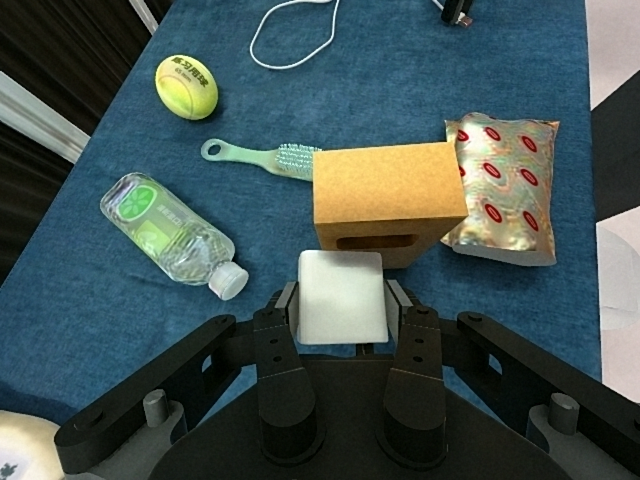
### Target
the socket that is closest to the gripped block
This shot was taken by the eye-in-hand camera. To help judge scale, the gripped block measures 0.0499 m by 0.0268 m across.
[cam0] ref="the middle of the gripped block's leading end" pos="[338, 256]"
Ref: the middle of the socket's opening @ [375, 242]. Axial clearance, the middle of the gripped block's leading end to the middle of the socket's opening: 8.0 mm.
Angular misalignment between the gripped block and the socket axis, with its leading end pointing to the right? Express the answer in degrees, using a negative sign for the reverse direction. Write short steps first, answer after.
Leading end at [338, 256]
50 mm back along its center line: [341, 340]
If it were straight, that would be at [342, 340]
The difference has a component of 0.9 px to the left
At about 1.73 px/mm, that's 0.9 / 1.73 = 0.5 mm
Its tail end leans asin(0.5 / 50) = 1° that way, so its leading end points to the right
Final answer: 1
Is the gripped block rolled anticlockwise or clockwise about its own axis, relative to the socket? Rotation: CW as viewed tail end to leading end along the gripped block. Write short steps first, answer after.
Across its leading end, its midline runs from [299, 254] to [375, 257]
Matched to the socket, that would run from [300, 257] to [378, 254]
So it's rolled about 15° clockwise
Final answer: clockwise
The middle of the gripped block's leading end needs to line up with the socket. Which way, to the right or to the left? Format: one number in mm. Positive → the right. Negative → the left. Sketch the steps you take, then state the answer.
Leading end at [338, 256], socket at [375, 242]
Gap along the axis ≈ 8.0 mm
Pushed straight in, it lands at [338, 244]
Its miss has a component of 37.7 px to the left
Scale that way ≈ 1.57 px/mm
Offset = 37.7 / 1.57 = 24.0 mm
Final answer: 24.0
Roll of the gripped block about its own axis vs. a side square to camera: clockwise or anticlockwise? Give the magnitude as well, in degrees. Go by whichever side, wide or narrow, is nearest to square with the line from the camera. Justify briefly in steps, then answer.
Across its leading end, its midline runs from [299, 254] to [375, 257]
Square to the camera, that would run from [299, 257] to [378, 254]
So it's rolled about 14° clockwise
Final answer: 14° clockwise
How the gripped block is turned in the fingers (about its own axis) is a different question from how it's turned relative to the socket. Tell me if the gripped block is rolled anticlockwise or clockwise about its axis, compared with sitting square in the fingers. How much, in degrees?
14° clockwise
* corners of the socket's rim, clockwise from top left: [335, 237], [422, 233], [410, 246], [336, 250]
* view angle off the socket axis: 74°
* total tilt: 1°
